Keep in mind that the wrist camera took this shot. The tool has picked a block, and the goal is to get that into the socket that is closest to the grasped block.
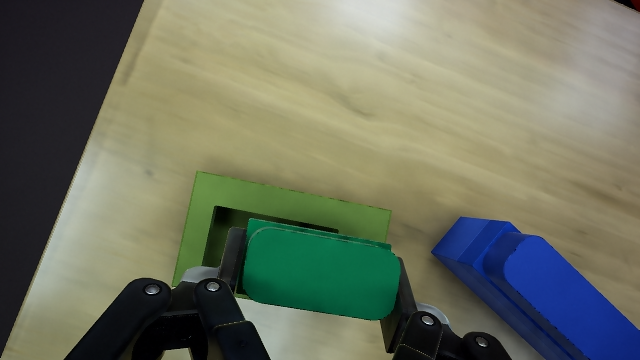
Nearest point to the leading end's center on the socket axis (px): (271, 251)
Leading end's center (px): (305, 259)
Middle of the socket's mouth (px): (271, 249)
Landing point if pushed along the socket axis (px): (303, 257)

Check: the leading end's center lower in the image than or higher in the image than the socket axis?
Lower

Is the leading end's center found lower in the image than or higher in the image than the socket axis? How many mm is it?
Lower, 4.1 mm
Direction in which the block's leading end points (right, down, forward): [-0.15, 0.07, 0.99]
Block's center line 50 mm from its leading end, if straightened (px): (318, 276)
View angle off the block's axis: 9°
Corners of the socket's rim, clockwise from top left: (214, 204), (339, 229), (326, 293), (200, 271)
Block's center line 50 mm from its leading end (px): (320, 272)

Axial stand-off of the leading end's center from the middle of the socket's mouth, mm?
Unclear from nearly end-on: probably 0 to 12 mm. A side view would help.

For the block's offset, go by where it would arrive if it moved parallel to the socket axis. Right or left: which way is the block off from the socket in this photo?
It's off to the right.

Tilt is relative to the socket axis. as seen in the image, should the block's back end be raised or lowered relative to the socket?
it should be lowered.

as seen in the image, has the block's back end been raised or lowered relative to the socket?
it's been raised.

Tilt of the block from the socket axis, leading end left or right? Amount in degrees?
Left, 1°

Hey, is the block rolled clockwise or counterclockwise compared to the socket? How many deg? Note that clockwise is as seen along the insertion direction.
Counterclockwise, 1°
